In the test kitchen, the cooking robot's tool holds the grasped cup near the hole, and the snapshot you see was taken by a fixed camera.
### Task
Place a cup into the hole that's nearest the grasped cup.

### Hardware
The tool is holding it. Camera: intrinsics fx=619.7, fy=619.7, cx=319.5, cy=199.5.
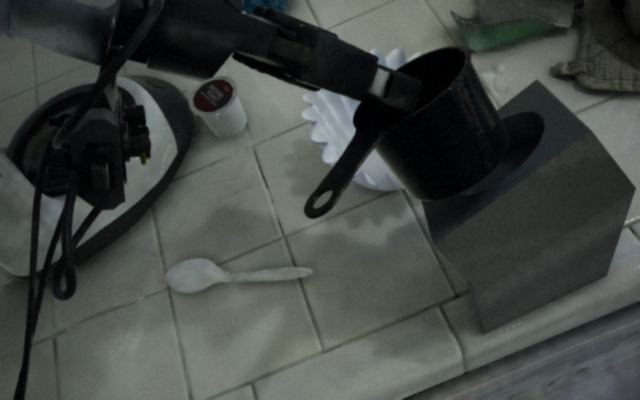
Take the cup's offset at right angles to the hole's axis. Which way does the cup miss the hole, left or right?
left
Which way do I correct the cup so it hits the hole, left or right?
right
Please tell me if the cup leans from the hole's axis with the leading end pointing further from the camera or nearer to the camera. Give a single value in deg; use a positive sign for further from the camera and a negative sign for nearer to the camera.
5
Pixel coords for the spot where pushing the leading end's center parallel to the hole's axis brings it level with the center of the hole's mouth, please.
(474, 183)
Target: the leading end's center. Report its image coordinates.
(457, 164)
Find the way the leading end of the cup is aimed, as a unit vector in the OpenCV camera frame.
[0.56, 0.72, 0.42]
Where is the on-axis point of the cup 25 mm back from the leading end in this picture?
(438, 133)
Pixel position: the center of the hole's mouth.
(493, 153)
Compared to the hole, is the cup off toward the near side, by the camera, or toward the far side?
Toward the near side, 15.9 mm.
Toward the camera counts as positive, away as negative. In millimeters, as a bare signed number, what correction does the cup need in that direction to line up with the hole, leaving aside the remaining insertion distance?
-15.9
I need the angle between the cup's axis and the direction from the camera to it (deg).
61
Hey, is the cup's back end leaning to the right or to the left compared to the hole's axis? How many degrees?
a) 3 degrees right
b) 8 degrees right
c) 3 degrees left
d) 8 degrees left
b
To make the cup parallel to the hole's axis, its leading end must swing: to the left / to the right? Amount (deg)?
8 degrees right
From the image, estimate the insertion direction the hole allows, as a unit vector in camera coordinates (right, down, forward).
[0.68, 0.66, 0.32]
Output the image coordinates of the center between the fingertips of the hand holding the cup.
(409, 95)
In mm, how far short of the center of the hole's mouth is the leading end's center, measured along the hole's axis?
17.5 mm
